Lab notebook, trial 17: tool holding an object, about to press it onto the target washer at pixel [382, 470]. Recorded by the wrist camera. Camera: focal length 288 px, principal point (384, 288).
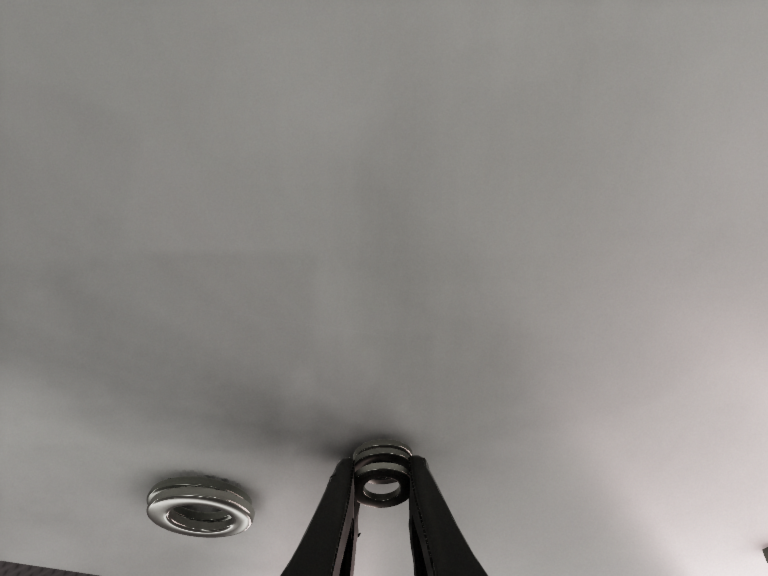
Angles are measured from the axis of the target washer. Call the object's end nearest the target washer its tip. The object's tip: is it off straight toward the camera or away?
Away, by 7°.
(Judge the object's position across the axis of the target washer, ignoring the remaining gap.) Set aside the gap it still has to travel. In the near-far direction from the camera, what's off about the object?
It's too near the camera.
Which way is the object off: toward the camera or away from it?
Toward the camera, 1.9 mm.
